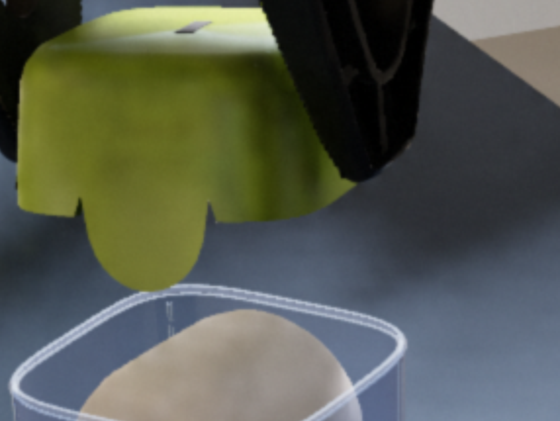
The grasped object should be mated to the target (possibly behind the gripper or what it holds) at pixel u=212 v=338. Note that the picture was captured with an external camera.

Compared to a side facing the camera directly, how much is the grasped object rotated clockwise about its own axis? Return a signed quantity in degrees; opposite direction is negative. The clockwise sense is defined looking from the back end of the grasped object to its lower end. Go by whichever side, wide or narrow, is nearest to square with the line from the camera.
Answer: 18
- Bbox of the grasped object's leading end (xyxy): [115, 215, 280, 293]
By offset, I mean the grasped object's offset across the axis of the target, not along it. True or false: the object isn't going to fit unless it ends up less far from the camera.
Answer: False
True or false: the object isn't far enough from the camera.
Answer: True
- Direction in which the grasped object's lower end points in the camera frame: [0.03, 0.98, 0.21]
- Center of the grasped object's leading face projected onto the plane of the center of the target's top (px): (206, 345)
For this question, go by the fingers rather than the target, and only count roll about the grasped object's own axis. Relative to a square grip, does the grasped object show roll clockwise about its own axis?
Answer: No
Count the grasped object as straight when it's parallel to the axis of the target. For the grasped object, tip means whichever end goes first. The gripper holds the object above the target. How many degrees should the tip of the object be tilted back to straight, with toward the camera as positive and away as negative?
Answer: -9°
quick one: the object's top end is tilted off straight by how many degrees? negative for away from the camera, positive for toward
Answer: -9°
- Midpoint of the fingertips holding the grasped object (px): (203, 153)
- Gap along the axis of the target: 13.6 mm
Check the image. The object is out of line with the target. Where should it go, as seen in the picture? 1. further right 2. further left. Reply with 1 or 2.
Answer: 1
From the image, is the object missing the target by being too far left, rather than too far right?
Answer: Yes
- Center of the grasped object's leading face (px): (201, 252)
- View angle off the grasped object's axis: 77°
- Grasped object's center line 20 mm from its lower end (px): (196, 106)
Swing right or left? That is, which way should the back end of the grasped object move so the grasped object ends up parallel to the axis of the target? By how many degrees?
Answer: Left, 1°
